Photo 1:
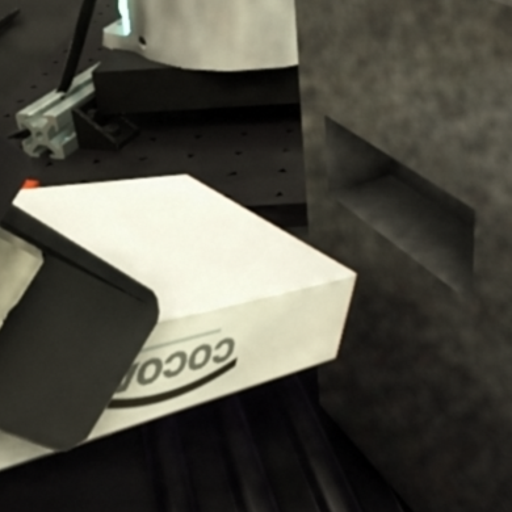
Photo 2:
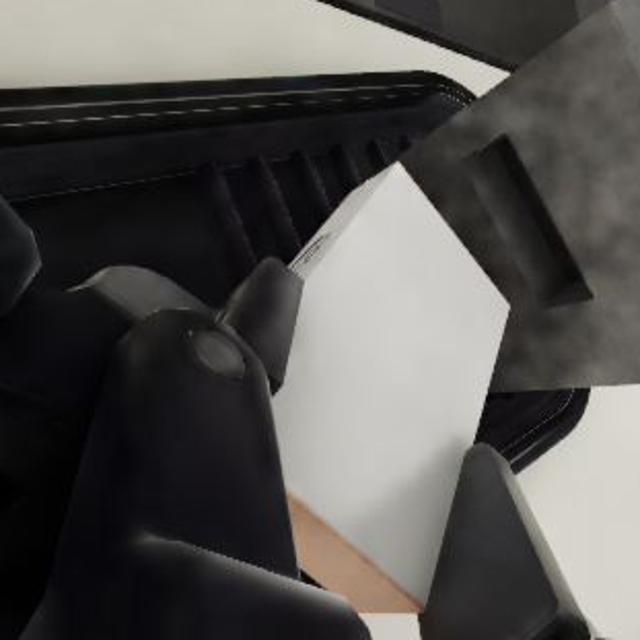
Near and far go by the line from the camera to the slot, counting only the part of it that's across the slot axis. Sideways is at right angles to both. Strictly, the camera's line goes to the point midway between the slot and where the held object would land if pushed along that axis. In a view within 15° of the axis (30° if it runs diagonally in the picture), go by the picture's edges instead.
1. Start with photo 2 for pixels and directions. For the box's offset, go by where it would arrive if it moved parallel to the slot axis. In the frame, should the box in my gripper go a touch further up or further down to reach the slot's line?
down
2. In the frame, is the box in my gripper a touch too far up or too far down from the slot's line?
up
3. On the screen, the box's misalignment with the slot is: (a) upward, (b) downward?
(a) upward
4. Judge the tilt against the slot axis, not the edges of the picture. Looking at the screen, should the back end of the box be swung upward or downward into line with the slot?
upward
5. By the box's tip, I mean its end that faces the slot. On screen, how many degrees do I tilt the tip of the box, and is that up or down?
18°, down
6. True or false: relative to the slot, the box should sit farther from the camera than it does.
False
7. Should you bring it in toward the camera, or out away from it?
In toward the camera
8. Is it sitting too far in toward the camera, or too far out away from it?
Too far out away from it
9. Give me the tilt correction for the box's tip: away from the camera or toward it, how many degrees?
Toward the camera, 15°
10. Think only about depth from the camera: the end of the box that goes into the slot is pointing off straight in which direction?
Away from the camera
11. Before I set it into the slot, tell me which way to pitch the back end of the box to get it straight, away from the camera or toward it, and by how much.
Away from the camera by 15°
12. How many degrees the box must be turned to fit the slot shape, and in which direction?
2° counterclockwise
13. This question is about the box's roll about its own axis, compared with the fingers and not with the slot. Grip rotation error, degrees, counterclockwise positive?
-6°
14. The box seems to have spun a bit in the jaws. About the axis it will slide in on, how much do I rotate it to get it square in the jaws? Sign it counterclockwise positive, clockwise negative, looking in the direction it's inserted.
6°
